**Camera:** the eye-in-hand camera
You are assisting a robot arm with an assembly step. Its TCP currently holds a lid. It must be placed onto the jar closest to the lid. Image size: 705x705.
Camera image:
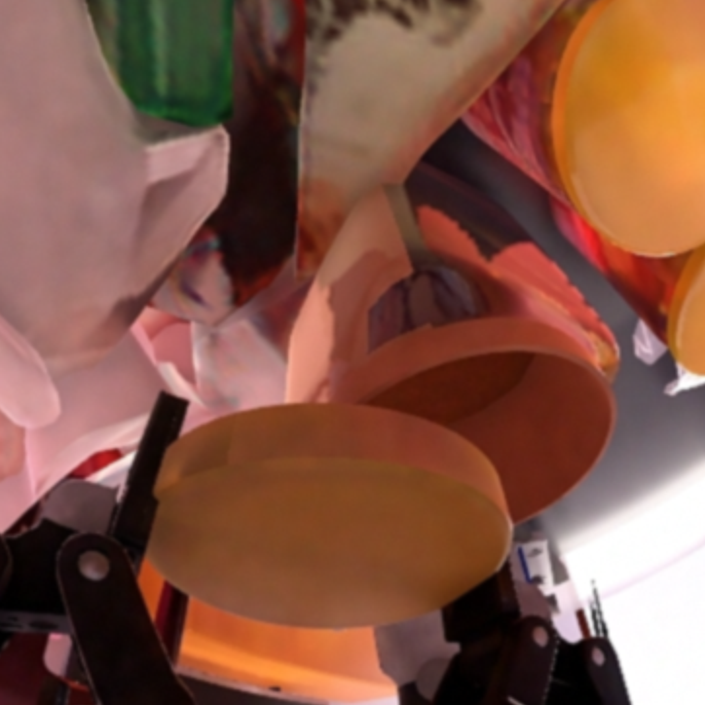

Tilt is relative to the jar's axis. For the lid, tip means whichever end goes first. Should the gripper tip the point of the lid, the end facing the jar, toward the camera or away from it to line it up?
Toward the camera

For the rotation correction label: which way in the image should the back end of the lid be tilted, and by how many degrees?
Right, 2°

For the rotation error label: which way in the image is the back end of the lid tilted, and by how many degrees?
Left, 2°

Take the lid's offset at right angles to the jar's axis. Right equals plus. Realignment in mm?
35.4 mm

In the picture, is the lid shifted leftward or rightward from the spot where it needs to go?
It's shifted leftward.

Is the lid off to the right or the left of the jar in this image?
The left
